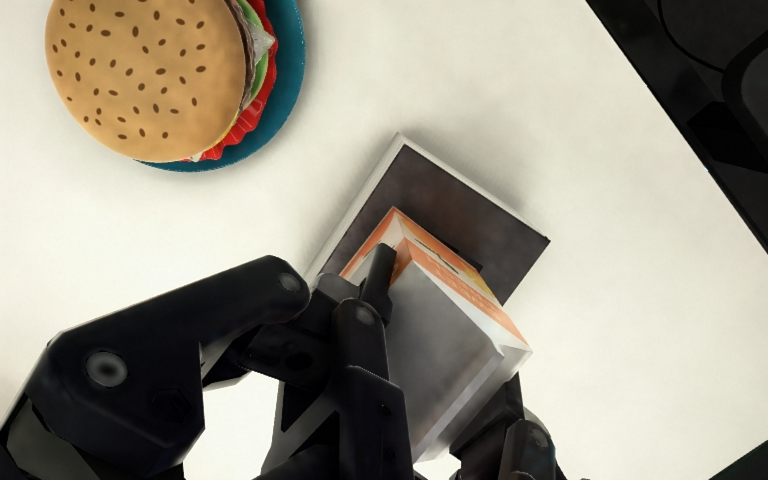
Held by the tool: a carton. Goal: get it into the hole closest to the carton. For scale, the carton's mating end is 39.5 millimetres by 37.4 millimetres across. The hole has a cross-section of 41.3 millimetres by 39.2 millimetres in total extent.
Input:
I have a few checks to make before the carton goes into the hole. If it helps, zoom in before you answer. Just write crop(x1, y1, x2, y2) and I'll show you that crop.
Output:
crop(210, 30, 660, 480)
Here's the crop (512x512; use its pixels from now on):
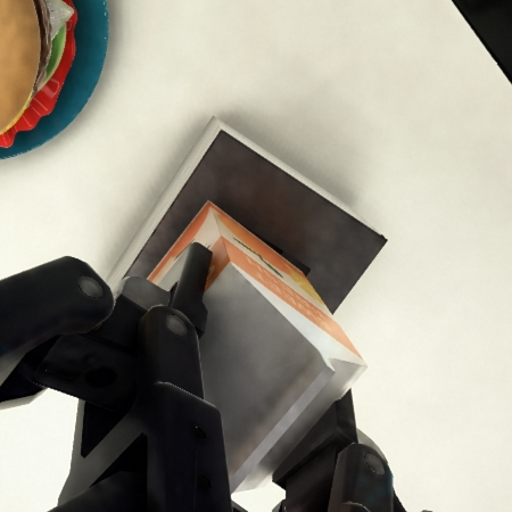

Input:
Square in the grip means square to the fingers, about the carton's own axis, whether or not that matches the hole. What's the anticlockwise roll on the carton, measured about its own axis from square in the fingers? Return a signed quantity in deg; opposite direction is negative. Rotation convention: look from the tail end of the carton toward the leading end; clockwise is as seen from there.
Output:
-1

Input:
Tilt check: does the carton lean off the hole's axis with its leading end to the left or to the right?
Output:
left

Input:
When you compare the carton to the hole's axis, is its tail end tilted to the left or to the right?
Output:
right

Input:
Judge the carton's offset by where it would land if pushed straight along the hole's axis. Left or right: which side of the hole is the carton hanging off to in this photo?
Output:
left

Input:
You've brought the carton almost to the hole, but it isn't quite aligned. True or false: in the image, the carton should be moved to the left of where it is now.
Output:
False

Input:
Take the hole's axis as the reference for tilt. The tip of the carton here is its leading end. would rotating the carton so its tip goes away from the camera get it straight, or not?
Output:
no

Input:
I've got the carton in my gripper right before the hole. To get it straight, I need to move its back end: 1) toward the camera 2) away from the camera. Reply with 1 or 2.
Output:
2

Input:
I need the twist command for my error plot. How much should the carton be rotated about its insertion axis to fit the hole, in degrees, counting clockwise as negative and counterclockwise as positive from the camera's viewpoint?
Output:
5°

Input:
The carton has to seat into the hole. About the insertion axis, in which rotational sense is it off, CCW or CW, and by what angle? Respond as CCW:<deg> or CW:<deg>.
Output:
CW:5

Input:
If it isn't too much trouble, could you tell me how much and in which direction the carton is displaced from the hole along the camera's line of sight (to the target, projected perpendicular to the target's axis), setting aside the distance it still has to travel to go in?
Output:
3.3 mm toward the camera

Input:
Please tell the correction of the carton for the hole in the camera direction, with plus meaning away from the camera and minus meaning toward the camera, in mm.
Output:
+3.3 mm

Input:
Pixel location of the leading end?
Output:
x=220, y=280

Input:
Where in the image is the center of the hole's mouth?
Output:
x=227, y=284

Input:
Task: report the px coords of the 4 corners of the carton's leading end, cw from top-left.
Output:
x=208, y=199, x=303, y=272, x=232, y=357, x=137, y=289

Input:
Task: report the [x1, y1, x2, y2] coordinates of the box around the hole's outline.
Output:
[142, 202, 312, 361]

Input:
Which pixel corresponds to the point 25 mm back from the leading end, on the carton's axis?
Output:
x=228, y=304

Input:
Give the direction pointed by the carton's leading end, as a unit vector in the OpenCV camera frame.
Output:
[-0.06, -0.22, 0.97]

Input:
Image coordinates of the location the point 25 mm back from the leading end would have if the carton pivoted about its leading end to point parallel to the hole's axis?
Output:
x=226, y=307

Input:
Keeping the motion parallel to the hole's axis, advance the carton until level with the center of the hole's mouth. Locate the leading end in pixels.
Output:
x=219, y=276
